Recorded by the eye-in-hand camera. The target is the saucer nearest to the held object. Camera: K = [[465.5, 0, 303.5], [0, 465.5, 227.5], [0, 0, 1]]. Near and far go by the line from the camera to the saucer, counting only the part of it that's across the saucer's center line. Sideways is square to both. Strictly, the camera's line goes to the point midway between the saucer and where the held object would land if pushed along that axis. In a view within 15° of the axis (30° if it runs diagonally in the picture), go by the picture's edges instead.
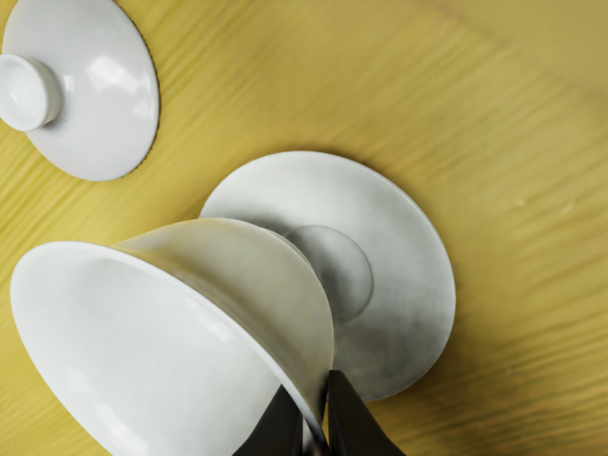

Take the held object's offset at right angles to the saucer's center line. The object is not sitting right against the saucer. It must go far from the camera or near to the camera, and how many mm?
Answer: Far from the camera, by 0.7 mm.
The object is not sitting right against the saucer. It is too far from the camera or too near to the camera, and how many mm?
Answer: Too near to the camera, by 0.7 mm.
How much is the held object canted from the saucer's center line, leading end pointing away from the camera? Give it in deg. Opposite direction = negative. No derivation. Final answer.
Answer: -11.5
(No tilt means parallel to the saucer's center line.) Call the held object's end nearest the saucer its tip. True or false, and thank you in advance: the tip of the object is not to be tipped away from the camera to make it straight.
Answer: False
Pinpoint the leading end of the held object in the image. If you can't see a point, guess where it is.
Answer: (266,275)
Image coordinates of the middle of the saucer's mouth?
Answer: (309,289)
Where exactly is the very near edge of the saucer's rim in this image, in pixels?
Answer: (391,197)
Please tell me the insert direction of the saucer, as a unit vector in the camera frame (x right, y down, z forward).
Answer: [0.35, -0.34, 0.87]
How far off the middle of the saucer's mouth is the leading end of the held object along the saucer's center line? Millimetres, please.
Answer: 10.9 mm
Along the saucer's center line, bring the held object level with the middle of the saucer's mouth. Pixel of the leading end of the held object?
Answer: (280,261)
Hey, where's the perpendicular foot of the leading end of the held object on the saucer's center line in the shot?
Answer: (297,305)
